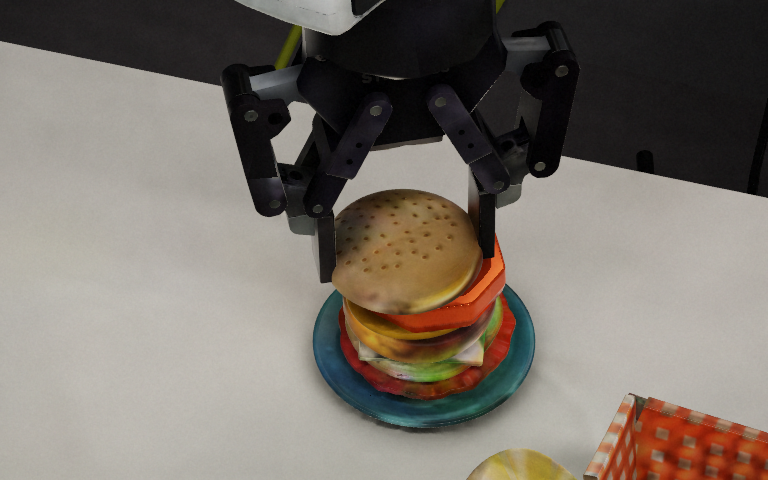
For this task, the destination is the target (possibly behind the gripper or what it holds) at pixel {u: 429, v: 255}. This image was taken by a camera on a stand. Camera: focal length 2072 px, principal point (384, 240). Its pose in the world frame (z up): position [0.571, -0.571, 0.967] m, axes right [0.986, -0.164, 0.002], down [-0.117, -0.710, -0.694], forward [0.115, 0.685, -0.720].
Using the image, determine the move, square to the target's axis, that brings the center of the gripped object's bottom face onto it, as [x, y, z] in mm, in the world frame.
[12.5, 4.1, 0.0]

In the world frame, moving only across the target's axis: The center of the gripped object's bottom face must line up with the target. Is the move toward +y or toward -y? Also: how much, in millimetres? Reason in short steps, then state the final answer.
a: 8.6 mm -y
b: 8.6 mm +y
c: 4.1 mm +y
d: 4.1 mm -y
Move to the right ≈ 11.5 mm, along [0.98, -0.19, 0.00]
Move further from the camera ≈ 6.4 mm, along [0.19, 0.98, 0.00]
y: 11.5 × -0.19 + 6.4 × 0.98 = 4.1 mm
So: c

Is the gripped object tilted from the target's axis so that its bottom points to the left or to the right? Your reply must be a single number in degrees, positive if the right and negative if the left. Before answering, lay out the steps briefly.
Bottom at (402, 260)
20 mm back along its center line: (401, 225)
If it were straight, that would be at (402, 228)
The difference has a component of 1.0 px to the left
At about 2.39 px/mm, that's 1.0 / 2.39 = 0.4 mm
Its rear end leans asin(0.4 / 20) = 1° that way, so its bottom points to the right
So: 1

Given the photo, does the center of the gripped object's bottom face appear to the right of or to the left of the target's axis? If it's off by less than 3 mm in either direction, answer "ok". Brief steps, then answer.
Bottom at (402, 260), target at (429, 255)
Gap along the axis ≈ 3.0 mm
Pushed straight on, it lands at (402, 265)
Its miss has a component of 26.9 px to the left
Scale that way ≈ 2.34 px/mm
Offset = 26.9 / 2.34 = 11.5 mm
So: Left

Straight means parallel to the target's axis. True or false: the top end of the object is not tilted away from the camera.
False

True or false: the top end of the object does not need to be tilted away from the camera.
True

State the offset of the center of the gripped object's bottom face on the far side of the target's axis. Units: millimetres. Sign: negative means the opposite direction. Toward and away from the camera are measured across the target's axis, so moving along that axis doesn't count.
-6.4

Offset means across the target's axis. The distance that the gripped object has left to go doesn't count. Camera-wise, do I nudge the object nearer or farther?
farther

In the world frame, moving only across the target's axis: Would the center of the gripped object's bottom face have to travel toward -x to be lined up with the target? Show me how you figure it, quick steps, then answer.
Move to the right ≈ 11.5 mm, along [0.98, -0.19, 0.00]
Move further from the camera ≈ 6.4 mm, along [0.19, 0.98, 0.00]
x: 11.5 × 0.98 + 6.4 × 0.19 = 12.5 mm
So: No
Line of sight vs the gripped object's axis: 47 deg
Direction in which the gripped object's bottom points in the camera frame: [0.02, 0.74, 0.67]
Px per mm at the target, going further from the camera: 1.7
